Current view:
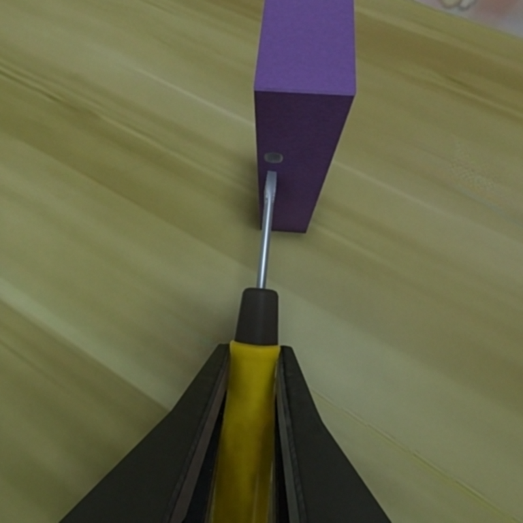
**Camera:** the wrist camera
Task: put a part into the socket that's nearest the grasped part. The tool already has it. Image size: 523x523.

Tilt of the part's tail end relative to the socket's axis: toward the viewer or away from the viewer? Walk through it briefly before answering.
If it were straight, the part would be seen about 54° from end-on
It's seen about 62° from end-on
Its tail end leans 62 - 54 = 8° away from the viewer, so its leading end points toward the viewer
=> Away

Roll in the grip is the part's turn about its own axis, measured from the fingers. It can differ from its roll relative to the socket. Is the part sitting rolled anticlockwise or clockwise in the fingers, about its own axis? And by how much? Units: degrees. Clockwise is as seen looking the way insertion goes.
Hard to tell from this view: somewhere between 25° clockwise and 4° anticlockwise. A closer look or another angle would help.

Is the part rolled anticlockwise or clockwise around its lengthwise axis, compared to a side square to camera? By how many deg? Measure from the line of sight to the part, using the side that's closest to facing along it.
Can't tell exactly from this view: somewhere between 30° clockwise and 1° clockwise. I'd look again from closer, or from another side.

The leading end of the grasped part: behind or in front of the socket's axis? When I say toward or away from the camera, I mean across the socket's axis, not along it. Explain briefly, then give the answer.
Leading end at x=272, y=171, socket at x=273, y=157
Gap along the axis ≈ 0.7 mm
Pushed straight in, it lands at x=272, y=170
Its miss has a component of 12.5 px away from the viewer
Scale that way ≈ 1.74 px/mm
Offset = 12.5 / 1.74 = 7.2 mm
=> Behind

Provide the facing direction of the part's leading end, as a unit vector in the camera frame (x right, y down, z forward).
[0.10, -0.98, 0.16]

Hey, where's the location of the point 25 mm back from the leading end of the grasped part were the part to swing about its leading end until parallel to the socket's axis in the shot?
x=266, y=230
